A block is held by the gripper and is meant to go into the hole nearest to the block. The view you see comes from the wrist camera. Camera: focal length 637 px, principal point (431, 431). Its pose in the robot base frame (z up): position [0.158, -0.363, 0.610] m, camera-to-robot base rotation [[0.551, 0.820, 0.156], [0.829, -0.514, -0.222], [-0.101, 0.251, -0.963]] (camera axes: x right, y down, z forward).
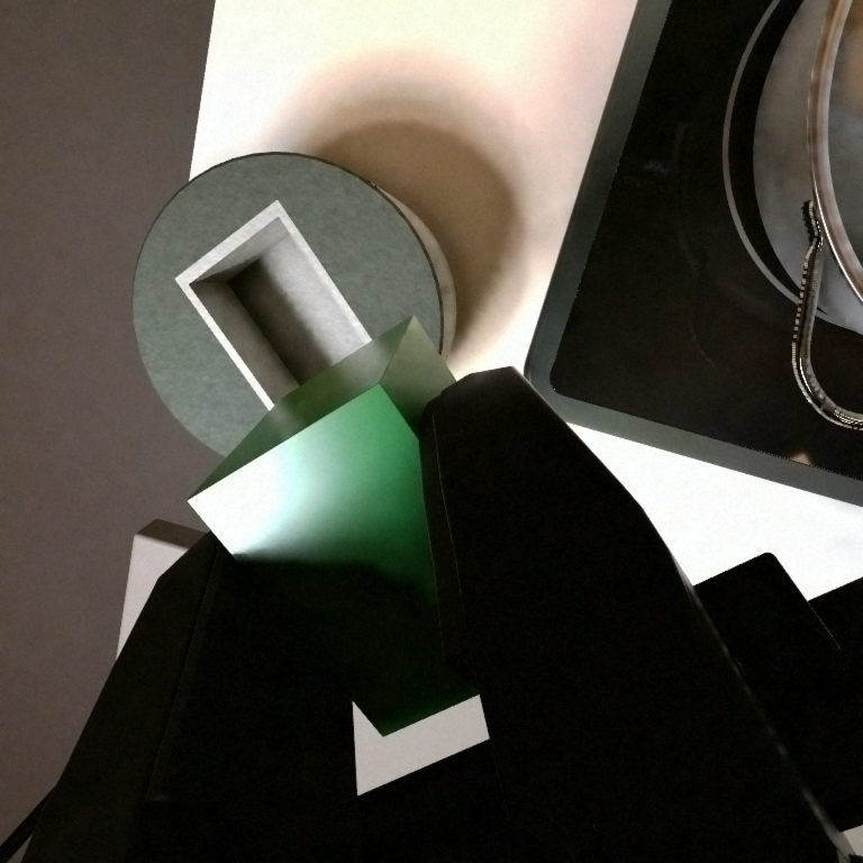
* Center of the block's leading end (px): (412, 454)
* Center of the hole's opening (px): (283, 324)
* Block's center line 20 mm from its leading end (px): (398, 511)
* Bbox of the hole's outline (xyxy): [188, 216, 378, 424]
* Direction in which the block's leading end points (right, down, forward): [0.07, -0.36, 0.93]
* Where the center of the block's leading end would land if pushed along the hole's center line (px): (437, 398)
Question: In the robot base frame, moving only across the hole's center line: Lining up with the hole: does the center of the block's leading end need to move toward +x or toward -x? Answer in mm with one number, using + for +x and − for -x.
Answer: -34
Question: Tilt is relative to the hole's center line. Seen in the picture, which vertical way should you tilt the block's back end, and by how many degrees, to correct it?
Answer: Up, 6°
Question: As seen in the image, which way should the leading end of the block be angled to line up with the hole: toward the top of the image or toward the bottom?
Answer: bottom
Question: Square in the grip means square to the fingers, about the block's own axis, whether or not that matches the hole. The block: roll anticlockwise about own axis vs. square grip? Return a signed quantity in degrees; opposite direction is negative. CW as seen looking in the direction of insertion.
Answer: -1
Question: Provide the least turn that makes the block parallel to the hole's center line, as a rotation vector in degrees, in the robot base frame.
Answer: [-2, -6, 0]
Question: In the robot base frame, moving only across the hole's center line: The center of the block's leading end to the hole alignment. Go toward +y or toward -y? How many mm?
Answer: 21 mm -y
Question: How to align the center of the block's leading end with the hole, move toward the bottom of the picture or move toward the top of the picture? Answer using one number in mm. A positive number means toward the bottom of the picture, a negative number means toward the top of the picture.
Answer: -17
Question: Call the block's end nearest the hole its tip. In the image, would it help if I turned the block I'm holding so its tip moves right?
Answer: Yes
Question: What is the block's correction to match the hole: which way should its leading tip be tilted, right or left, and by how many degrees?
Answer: Right, 2 degrees
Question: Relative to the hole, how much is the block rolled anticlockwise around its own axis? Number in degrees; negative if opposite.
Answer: -2
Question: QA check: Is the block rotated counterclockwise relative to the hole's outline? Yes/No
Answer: No
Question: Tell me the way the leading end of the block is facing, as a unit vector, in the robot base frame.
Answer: [-0.11, 0.03, -0.99]
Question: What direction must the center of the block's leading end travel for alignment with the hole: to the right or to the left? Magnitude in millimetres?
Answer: 36 mm left
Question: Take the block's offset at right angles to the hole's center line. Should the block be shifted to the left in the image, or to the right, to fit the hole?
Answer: It should be shifted to the left.
